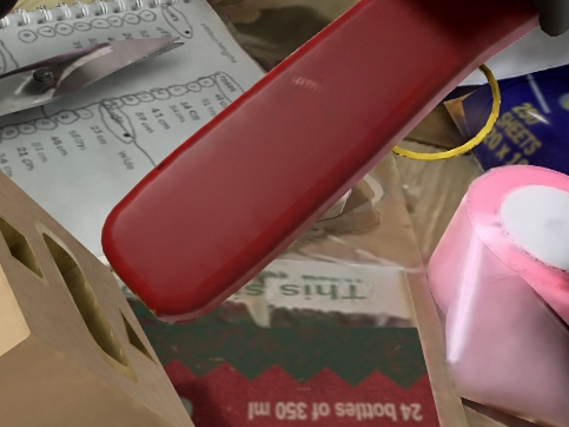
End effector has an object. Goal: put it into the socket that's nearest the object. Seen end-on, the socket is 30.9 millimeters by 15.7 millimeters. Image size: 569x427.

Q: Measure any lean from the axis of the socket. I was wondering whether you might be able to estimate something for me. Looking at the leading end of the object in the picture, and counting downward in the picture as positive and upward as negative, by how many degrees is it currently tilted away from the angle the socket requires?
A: +7°

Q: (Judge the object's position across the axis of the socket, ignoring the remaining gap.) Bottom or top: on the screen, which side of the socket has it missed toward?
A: bottom

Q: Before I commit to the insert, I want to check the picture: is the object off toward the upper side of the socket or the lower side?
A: It's off toward the lower side in the picture.

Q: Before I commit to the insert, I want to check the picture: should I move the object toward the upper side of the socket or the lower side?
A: Move it toward the upper side in the picture.

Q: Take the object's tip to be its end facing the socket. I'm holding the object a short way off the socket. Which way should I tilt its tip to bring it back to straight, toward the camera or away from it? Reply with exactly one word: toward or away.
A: away
